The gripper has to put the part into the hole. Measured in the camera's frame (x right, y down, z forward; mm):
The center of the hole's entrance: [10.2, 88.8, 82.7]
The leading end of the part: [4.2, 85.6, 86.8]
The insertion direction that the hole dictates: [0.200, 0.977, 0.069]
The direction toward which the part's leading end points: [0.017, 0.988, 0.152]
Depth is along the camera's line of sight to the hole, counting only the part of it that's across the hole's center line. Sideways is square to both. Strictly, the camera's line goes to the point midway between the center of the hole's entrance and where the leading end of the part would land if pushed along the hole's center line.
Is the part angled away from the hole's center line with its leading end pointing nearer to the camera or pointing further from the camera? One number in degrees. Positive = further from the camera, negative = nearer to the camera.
6.3

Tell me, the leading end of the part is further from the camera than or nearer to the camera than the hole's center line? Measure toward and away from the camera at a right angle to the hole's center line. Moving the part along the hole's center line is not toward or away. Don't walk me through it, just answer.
further

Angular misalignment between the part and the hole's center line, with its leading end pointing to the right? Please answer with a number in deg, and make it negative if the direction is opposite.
-9.7

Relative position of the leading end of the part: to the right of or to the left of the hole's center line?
left
